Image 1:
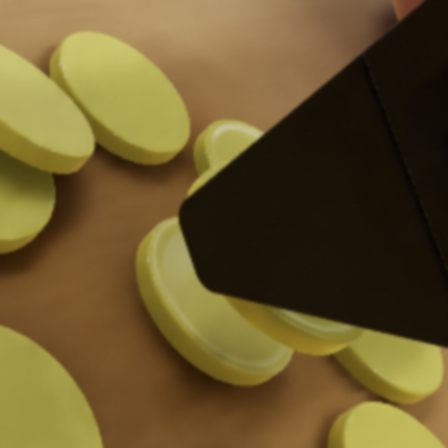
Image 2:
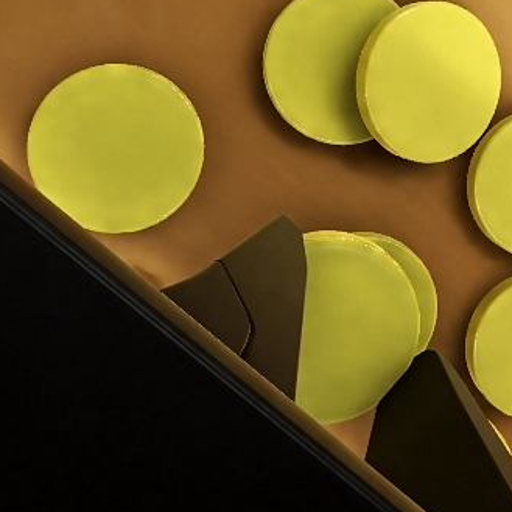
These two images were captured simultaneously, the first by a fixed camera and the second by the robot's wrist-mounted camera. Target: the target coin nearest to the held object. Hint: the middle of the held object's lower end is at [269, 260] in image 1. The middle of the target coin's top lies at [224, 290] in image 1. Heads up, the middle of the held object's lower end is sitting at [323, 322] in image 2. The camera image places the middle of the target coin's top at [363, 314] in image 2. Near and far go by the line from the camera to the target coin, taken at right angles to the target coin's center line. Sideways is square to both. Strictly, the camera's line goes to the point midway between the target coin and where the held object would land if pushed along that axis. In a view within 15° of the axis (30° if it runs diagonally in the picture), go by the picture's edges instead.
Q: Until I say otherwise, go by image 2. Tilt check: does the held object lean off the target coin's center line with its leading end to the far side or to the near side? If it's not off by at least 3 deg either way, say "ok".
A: ok

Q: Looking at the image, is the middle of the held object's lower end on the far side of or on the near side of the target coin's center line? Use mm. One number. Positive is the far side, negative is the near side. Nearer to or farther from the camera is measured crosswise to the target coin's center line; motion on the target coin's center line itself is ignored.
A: -10.1

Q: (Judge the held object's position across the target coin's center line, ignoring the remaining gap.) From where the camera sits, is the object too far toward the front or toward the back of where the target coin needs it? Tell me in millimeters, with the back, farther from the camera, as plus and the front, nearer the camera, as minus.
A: -10.1 mm

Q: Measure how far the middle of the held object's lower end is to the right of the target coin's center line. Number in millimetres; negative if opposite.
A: -6.4

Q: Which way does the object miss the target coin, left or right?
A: left
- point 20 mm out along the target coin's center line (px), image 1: [317, 216]
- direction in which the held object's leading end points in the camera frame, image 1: [-0.49, 0.60, 0.63]
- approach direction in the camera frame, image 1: [-0.50, 0.59, 0.63]
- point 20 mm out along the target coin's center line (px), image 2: [395, 364]
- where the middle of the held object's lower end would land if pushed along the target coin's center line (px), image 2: [306, 285]
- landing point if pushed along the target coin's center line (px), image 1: [190, 323]

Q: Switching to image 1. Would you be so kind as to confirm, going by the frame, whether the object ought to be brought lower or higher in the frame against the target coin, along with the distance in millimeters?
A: Higher, 0.6 mm

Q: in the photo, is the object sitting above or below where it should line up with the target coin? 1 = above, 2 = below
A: 2
